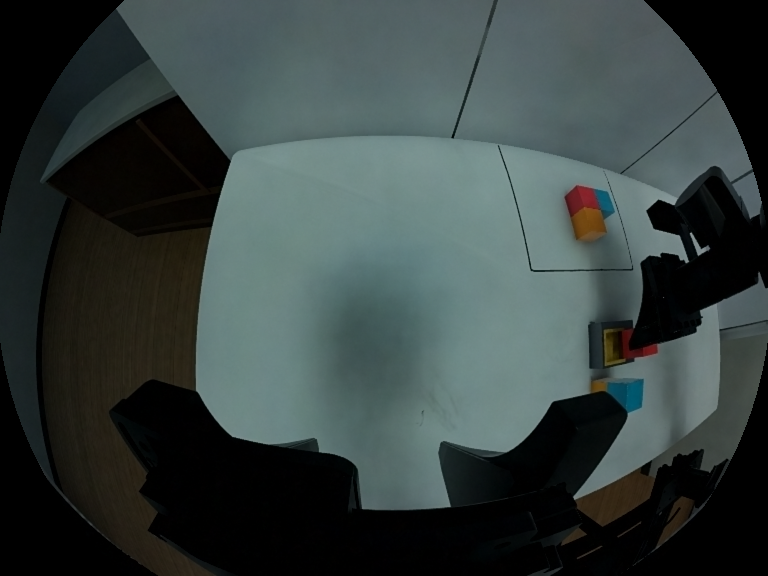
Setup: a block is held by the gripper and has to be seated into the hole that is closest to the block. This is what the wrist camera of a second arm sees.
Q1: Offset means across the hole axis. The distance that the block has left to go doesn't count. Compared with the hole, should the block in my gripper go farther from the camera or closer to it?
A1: It should go closer to the camera.
